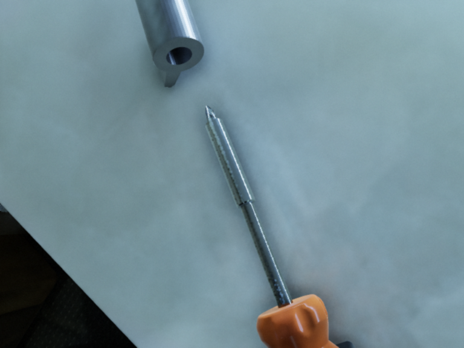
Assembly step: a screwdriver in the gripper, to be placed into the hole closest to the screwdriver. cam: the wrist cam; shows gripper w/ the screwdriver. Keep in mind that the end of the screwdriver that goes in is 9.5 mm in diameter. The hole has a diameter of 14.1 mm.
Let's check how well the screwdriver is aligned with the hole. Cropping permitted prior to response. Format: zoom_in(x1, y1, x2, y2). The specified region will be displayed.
zoom_in(90, 10, 270, 190)
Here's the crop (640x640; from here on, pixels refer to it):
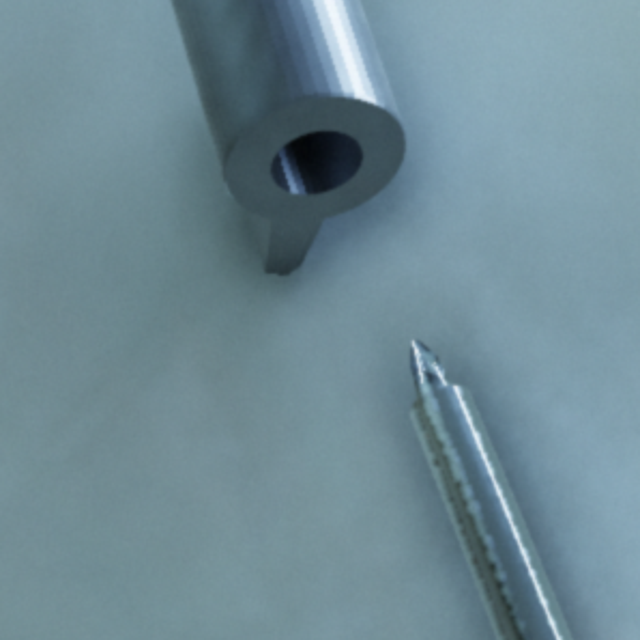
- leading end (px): (414, 341)
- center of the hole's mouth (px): (317, 163)
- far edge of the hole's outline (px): (327, 191)
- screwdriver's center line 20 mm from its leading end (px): (458, 453)
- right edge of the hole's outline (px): (362, 149)
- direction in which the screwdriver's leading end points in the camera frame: [-0.34, -0.87, 0.34]
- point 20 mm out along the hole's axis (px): (354, 279)
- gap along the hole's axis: 29 mm
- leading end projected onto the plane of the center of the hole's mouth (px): (361, 180)
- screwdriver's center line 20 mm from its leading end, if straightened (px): (454, 462)
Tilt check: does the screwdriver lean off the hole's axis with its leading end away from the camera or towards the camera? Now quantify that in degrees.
7° away
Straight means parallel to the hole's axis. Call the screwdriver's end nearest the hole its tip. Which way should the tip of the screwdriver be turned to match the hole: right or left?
Right
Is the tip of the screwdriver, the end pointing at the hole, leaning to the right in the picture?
No
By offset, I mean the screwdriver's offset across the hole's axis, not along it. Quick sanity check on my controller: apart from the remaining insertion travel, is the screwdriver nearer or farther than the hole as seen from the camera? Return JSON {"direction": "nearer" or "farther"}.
{"direction": "farther"}
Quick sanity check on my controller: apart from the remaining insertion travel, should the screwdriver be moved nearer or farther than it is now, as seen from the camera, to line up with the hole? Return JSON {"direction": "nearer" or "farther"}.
{"direction": "nearer"}
